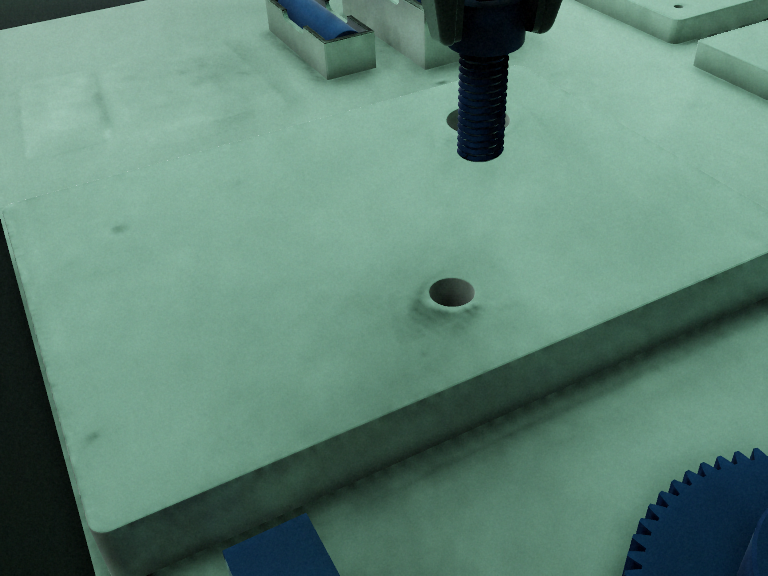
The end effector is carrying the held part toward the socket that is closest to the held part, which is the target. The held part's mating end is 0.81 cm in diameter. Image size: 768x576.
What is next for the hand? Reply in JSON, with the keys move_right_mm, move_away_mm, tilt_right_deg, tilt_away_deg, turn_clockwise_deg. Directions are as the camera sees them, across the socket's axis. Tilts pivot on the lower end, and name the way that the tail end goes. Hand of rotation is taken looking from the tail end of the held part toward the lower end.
{"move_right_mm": -4.7, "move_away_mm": -2.1, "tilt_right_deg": 0, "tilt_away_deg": 1, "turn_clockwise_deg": 0}
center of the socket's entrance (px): (452, 291)
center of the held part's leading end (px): (480, 151)
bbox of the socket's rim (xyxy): [429, 277, 474, 306]
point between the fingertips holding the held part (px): (494, 35)
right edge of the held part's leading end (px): (503, 152)
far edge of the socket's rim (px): (452, 277)
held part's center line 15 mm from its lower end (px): (483, 71)
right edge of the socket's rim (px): (474, 292)
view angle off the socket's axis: 51°
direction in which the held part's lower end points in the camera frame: [0.04, 0.77, 0.63]
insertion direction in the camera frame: [0.05, 0.78, 0.63]
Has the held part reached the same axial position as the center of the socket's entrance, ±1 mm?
no
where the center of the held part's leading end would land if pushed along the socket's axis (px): (475, 285)
